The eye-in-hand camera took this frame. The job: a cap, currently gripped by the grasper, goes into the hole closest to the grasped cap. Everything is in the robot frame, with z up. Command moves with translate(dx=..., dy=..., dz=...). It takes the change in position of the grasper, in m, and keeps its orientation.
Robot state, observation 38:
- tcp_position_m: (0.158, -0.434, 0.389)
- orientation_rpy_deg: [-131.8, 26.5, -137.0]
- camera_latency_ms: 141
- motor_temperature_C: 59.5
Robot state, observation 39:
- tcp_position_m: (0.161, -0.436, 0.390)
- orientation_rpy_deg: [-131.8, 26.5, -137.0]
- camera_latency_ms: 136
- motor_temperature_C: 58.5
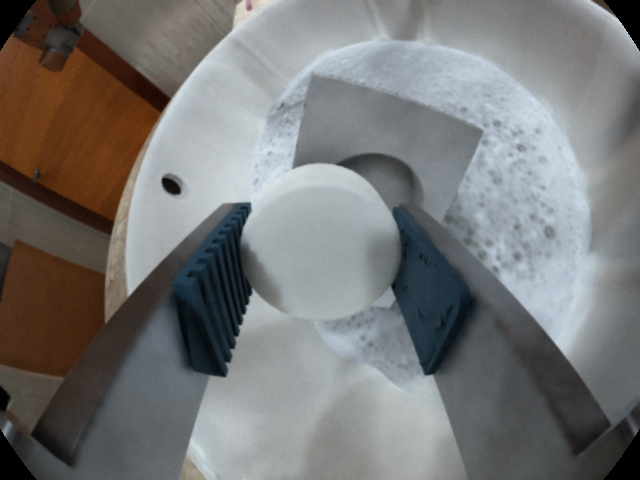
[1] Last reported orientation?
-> [-131.8, 26.5, -137.0]
